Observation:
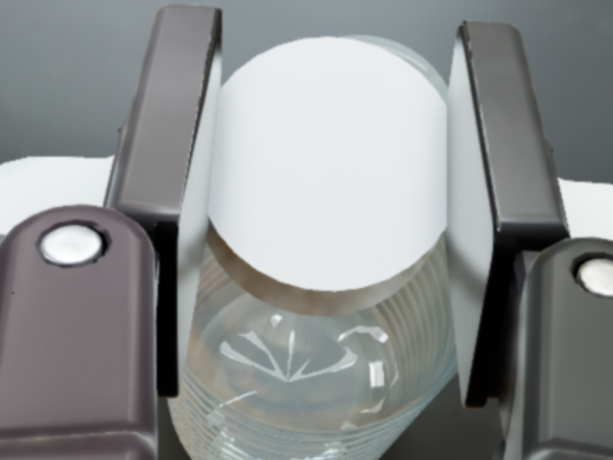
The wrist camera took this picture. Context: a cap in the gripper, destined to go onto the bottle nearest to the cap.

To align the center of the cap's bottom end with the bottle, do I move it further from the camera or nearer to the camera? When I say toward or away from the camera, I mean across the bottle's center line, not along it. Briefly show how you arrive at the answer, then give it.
Lower end at (322, 191), bottle at (363, 121)
Gap along the axis ≈ 7.8 mm
Pushed straight on, it lands at (318, 211)
Its miss has a component of 98.9 px nearer to the camera
Scale that way ≈ 7.41 px/mm
Offset = 98.9 / 7.41 = 13.3 mm
=> further
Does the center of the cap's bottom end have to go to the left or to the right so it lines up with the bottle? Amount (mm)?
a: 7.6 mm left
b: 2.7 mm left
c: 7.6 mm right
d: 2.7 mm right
d
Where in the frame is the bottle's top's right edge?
(457, 145)
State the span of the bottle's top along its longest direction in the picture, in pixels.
194
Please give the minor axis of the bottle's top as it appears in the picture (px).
179
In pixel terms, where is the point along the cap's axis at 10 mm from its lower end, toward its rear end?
(329, 163)
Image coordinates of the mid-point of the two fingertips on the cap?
(334, 89)
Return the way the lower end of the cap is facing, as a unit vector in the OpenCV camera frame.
[-0.15, 0.45, 0.88]
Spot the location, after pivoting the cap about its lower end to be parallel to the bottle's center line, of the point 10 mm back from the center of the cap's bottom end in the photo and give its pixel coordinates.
(329, 162)
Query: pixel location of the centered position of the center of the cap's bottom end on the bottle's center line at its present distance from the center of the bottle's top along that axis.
(369, 98)
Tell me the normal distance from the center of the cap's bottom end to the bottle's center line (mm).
13.6
